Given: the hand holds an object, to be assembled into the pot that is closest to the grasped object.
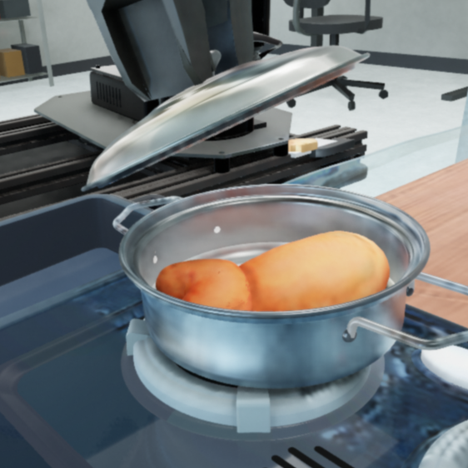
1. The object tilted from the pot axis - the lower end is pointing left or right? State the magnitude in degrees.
right, 22.7°

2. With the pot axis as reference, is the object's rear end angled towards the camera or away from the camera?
away

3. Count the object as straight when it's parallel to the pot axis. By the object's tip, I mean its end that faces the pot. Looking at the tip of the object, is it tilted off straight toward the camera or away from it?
Toward
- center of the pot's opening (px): (269, 236)
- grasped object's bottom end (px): (223, 130)
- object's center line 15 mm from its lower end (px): (203, 85)
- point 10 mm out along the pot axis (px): (268, 208)
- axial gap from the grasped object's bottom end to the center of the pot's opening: 3.66 cm
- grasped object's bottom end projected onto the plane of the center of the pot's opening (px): (227, 237)
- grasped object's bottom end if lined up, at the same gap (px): (268, 128)
